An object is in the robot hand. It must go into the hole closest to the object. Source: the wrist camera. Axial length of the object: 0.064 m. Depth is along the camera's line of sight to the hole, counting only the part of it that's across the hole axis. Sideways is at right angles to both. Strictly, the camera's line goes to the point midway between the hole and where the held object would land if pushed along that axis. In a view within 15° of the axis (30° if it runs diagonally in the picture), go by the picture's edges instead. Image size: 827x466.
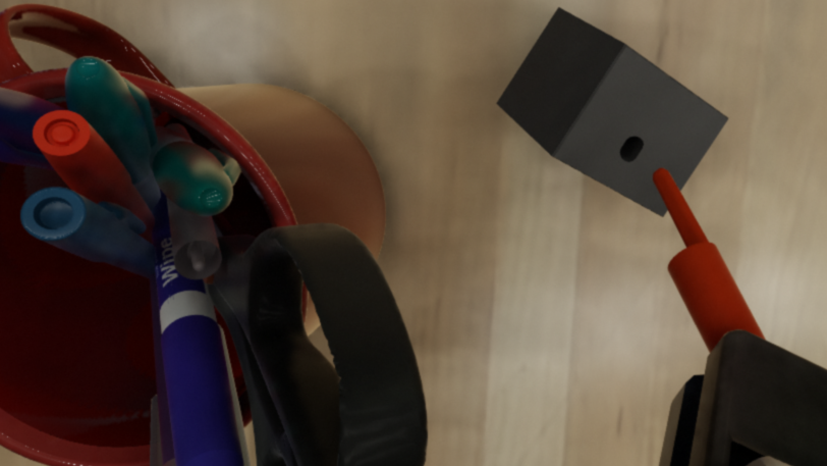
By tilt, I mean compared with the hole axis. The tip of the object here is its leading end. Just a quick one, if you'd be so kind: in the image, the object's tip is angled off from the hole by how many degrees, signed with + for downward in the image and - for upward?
-20°
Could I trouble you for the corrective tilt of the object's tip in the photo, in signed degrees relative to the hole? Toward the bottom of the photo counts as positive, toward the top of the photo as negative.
+20°
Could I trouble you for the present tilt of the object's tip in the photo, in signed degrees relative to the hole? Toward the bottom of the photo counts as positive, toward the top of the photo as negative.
-20°
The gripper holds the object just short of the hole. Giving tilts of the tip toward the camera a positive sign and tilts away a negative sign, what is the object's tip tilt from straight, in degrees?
+15°
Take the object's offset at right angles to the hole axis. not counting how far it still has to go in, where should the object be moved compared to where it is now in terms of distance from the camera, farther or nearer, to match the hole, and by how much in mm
farther, 7.6 mm
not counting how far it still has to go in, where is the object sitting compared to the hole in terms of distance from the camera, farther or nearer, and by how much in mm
nearer, 7.6 mm
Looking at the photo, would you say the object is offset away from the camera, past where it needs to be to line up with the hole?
No
